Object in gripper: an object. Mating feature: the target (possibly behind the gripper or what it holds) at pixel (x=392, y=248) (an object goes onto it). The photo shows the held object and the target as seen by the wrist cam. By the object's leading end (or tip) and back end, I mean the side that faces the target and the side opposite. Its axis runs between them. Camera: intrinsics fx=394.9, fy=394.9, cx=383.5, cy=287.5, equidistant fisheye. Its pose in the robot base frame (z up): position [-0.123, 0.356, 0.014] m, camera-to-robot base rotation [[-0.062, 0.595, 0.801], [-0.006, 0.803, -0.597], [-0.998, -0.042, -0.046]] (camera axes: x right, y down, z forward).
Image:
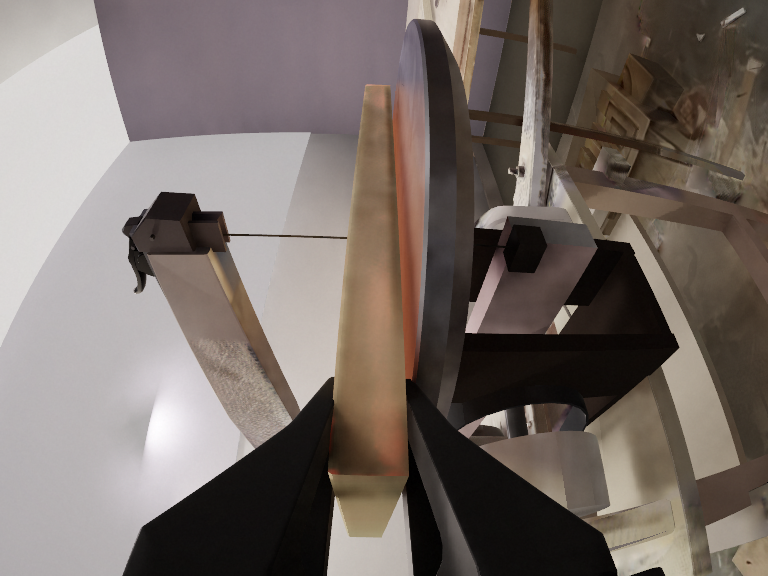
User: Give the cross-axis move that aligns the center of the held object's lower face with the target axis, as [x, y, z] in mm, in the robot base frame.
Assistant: [-9.3, -14.9, 0.0]

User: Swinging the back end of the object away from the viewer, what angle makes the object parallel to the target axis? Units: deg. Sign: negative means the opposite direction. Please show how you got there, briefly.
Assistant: If it were straight, the object would be seen about 87° from end-on
It's seen about 87° from end-on
Its back end leans 87 - 87 = 0°
So: 0

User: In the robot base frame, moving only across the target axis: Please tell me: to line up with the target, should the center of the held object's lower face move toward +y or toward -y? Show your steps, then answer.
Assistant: Move toward the bottom of the picture ≈ -17.4 mm, along [0.64, 0.77, 0.00]
Move away from the viewer ≈ 2.5 mm, along [0.77, -0.64, 0.00]
y: -17.4 × 0.77 + 2.5 × -0.64 = -15.0 mm
So: -y

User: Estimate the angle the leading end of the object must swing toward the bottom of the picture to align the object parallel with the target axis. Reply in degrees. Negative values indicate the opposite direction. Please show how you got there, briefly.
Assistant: Leading end at (386, 280)
10 mm back along its center line: (368, 280)
If it were straight, that would be at (368, 279)
The difference has a component of 0.2 px toward the bottom of the picture
At about 1.85 px/mm, that's 0.2 / 1.85 = 0.1 mm
Its back end leans asin(0.1 / 10) = 1° that way, so its leading end points toward the top of the picture
So: +1

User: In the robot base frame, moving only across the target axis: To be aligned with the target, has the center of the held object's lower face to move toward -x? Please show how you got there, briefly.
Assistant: Move toward the bottom of the picture ≈ -17.4 mm, along [0.64, 0.77, 0.00]
Move away from the viewer ≈ 2.5 mm, along [0.77, -0.64, 0.00]
x: -17.4 × 0.64 + 2.5 × 0.77 = -9.2 mm
So: yes

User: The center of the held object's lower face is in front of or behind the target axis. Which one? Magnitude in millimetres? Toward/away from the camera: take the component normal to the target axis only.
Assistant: Hard to tell from this view: probably between 26.0 mm in front and 4.0 mm behind. I'd look again from closer, or from another side.

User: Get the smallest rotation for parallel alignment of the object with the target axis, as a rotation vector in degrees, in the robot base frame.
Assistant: [0, -1, 0]

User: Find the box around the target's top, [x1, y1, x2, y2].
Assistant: [380, 18, 425, 478]

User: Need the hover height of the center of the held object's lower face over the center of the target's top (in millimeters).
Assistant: 2.5

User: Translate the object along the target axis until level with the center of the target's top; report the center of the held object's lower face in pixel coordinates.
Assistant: (391, 280)

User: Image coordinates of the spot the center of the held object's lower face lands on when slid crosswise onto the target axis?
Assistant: (388, 248)

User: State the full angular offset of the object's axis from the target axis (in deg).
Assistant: 1
